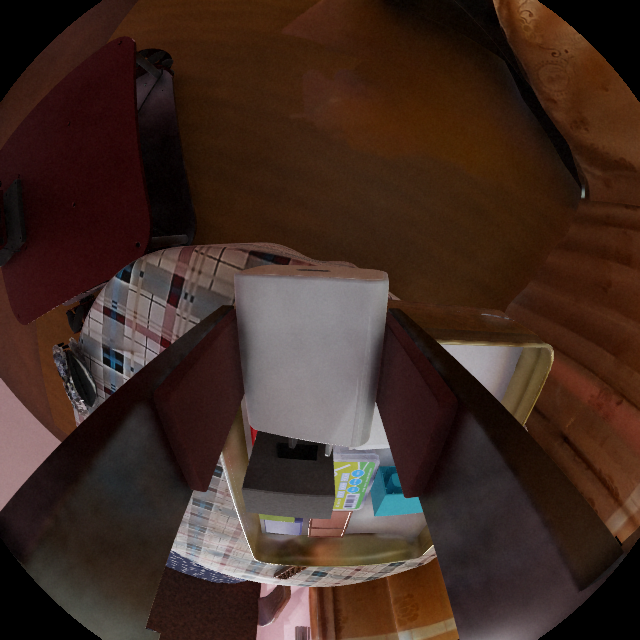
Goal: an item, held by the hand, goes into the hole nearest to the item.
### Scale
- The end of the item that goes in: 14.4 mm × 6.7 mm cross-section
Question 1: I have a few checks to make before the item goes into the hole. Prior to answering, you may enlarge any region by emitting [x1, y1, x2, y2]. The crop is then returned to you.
[140, 280, 380, 520]
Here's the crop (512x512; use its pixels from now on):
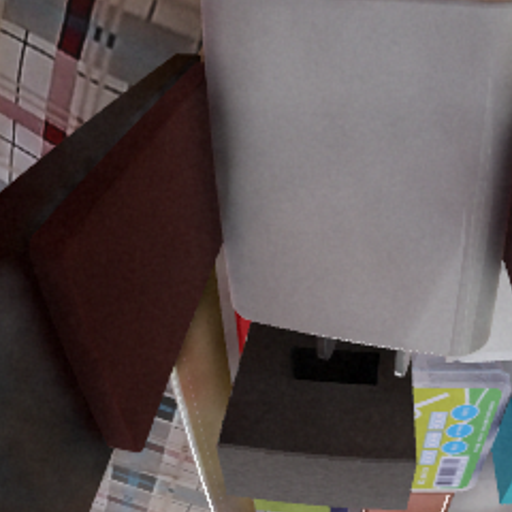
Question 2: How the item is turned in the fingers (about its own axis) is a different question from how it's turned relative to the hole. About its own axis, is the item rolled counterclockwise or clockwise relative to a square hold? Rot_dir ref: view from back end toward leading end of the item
clockwise
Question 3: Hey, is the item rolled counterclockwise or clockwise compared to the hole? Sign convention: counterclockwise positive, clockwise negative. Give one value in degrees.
-15
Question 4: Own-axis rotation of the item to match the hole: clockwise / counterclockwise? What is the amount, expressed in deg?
15° counterclockwise
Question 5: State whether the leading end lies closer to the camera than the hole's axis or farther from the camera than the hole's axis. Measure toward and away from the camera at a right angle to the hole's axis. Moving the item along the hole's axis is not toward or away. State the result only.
closer
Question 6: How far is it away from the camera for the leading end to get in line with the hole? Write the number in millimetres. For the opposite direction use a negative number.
+2
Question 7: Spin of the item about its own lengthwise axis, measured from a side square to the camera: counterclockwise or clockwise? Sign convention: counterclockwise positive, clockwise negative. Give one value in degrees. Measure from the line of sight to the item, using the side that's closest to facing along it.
-16
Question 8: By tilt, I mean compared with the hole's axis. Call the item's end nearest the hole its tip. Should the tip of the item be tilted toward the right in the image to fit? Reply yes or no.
no
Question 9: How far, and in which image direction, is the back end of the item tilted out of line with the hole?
3° to the left
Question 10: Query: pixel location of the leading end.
(364, 363)
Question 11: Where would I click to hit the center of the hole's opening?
(333, 365)
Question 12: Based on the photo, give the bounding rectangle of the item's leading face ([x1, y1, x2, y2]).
[317, 343, 410, 383]
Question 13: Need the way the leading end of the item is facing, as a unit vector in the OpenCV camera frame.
[-0.02, 0.95, 0.31]
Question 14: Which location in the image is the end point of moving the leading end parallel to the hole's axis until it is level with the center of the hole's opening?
(363, 375)
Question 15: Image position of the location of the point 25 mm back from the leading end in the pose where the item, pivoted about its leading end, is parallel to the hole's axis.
(374, 240)
